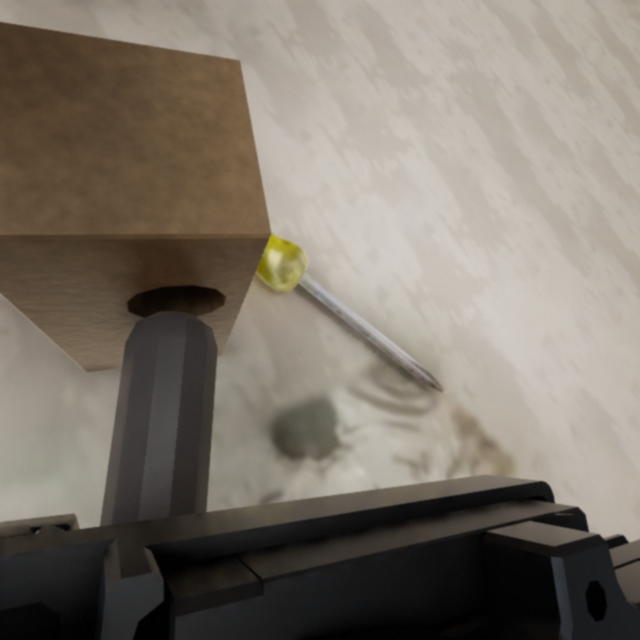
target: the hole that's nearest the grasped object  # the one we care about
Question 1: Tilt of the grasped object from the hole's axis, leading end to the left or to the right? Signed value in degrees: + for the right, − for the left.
9
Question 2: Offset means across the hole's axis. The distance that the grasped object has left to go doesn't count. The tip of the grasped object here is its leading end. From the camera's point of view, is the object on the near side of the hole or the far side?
The far side.
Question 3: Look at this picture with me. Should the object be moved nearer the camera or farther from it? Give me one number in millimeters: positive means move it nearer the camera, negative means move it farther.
+6.7 mm
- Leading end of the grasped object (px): x=175, y=316
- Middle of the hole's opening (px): x=178, y=304
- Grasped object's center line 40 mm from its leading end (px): x=163, y=468
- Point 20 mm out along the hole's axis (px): x=185, y=377
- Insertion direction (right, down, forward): [-0.19, -0.94, 0.27]
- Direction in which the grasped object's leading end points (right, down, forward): [-0.03, -0.96, 0.28]
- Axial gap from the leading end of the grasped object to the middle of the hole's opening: 1.2 mm
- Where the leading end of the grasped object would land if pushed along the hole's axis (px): x=175, y=312
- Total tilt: 10°
